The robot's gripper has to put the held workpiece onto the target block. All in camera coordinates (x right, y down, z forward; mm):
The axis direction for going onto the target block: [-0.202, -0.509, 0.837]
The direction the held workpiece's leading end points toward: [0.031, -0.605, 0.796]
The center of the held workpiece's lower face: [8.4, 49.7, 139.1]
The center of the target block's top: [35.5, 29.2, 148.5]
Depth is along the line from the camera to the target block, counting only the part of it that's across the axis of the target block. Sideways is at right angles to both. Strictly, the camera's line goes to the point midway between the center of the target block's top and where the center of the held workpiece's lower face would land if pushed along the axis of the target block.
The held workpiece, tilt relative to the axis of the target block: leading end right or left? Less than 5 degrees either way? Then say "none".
Right

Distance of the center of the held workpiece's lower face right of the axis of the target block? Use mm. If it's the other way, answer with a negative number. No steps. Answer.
-32.8

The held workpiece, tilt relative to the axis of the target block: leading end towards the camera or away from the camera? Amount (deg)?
Towards, 1 degree

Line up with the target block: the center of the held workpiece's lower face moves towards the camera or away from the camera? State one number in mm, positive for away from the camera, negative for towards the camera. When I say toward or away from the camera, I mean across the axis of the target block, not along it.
-0.8
